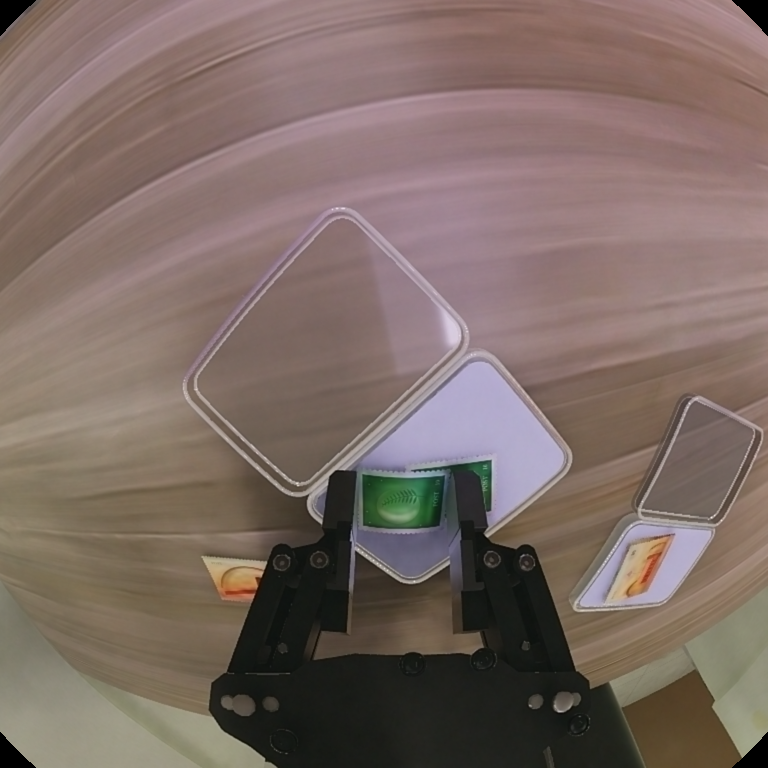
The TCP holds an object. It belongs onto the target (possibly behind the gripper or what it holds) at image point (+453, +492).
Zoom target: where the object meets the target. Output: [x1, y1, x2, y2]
[280, 330, 580, 630]
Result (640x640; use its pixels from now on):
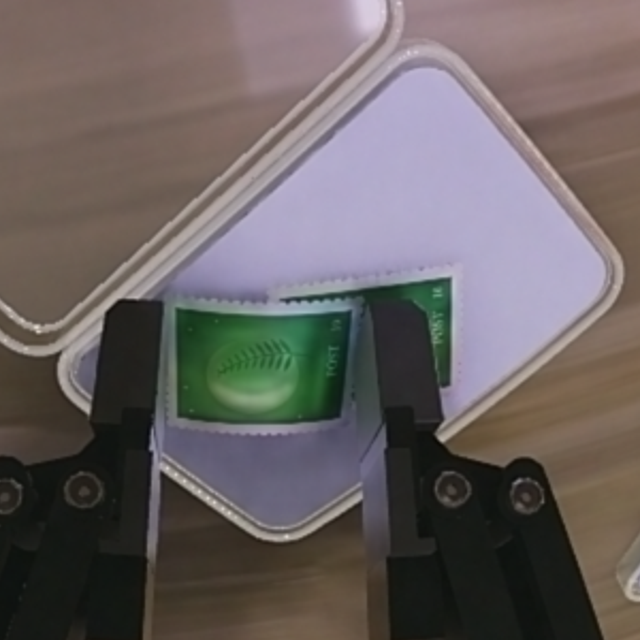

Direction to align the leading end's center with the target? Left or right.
right

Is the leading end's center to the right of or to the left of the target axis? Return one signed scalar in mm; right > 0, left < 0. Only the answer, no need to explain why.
-17.0

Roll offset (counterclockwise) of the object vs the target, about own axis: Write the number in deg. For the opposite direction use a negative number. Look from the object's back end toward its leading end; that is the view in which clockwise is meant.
-8

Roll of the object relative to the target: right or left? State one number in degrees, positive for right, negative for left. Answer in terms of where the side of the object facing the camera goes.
8

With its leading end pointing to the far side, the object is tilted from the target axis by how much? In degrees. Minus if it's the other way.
0

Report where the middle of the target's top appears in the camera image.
(369, 346)

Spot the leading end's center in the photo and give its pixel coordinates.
(261, 364)

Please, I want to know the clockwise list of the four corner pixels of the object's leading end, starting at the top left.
(163, 292), (364, 295), (349, 425), (166, 424)

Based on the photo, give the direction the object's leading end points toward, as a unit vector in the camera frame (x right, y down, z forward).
[0.02, -0.26, 0.97]

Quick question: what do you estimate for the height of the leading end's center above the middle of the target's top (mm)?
0.1

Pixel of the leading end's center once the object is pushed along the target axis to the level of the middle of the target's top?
(261, 364)

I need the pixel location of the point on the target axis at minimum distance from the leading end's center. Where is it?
(369, 346)

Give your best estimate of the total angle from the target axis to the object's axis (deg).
0
